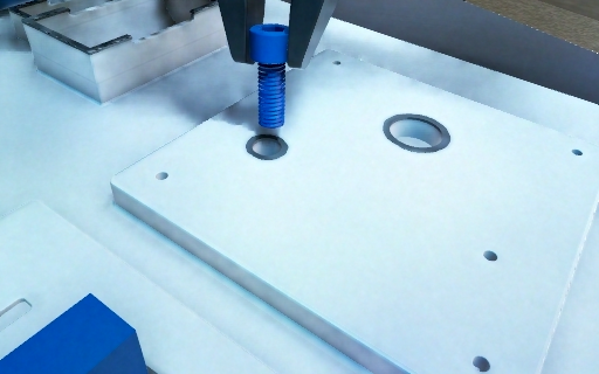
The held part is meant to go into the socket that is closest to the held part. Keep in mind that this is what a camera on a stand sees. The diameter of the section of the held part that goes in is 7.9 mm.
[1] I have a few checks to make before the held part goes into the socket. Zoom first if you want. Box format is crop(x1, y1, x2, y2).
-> crop(210, 0, 400, 190)
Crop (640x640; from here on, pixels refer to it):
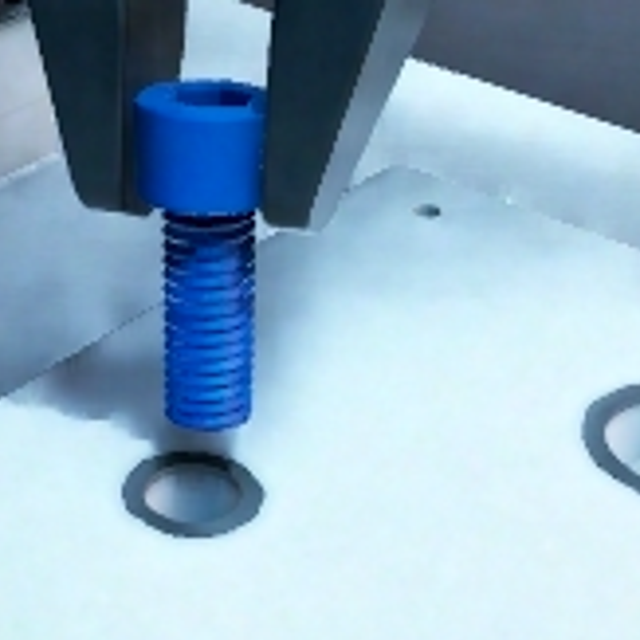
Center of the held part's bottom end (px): [208, 415]
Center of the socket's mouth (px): [193, 492]
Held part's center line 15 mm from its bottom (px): [209, 252]
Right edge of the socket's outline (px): [242, 494]
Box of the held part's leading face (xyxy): [164, 397, 252, 433]
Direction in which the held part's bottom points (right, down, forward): [-0.04, 0.85, 0.53]
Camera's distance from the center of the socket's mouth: 14.4 cm
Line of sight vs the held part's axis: 66°
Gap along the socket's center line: 5 mm
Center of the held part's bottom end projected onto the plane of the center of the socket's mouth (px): [206, 464]
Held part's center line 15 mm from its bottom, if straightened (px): [212, 264]

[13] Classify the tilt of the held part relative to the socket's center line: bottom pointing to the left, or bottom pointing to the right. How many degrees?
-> 1° right

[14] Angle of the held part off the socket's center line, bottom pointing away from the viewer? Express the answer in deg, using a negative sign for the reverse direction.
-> -9

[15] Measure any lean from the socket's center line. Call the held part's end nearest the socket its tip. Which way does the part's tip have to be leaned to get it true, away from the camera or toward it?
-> Away

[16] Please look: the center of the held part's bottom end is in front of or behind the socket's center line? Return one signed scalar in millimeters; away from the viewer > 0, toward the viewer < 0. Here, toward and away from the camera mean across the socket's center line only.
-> 4

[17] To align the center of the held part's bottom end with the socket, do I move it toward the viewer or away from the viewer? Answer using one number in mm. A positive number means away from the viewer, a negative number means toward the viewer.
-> -4
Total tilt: 10°
